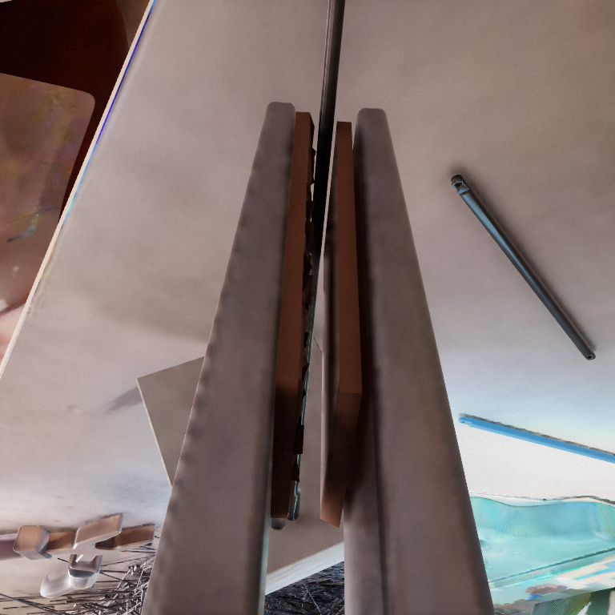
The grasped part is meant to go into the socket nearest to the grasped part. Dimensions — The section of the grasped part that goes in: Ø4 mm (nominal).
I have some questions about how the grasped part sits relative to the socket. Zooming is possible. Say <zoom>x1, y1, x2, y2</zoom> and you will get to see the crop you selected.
<zoom>230, 470, 330, 570</zoom>
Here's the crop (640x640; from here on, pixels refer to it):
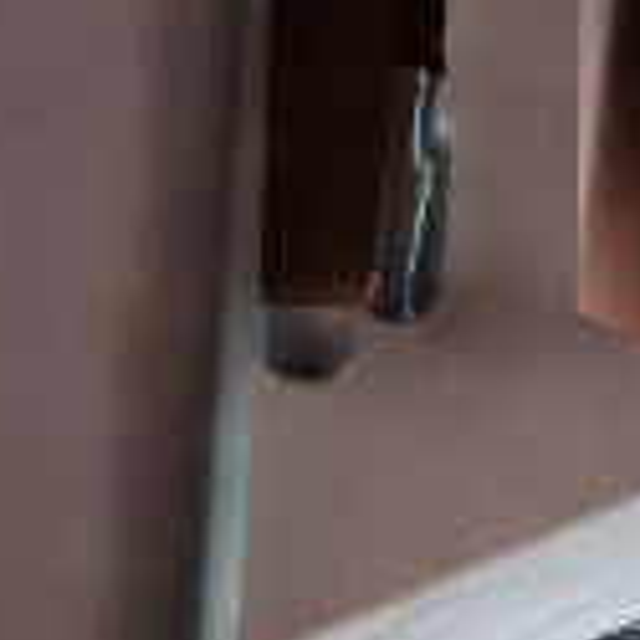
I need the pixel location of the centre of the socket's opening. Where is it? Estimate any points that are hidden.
(304, 324)
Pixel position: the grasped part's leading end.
(394, 294)
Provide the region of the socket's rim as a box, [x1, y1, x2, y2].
[248, 267, 361, 382]
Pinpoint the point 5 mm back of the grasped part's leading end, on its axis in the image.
(399, 236)
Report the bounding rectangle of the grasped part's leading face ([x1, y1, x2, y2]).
[348, 253, 439, 337]
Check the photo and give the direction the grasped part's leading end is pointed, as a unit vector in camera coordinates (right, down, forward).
[-0.06, 0.69, 0.72]
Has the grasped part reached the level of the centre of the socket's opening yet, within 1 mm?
yes
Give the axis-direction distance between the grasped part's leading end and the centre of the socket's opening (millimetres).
0.0
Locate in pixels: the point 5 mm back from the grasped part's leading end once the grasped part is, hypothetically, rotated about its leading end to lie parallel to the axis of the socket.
(399, 256)
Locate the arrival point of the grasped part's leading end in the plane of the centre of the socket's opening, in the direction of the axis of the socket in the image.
(394, 295)
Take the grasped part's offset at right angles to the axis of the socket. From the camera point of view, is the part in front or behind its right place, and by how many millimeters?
Behind, 1.6 mm
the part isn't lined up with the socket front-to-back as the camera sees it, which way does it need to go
forward, toward the camera
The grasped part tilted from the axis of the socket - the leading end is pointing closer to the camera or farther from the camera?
closer
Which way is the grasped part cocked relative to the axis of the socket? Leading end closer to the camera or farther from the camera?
closer
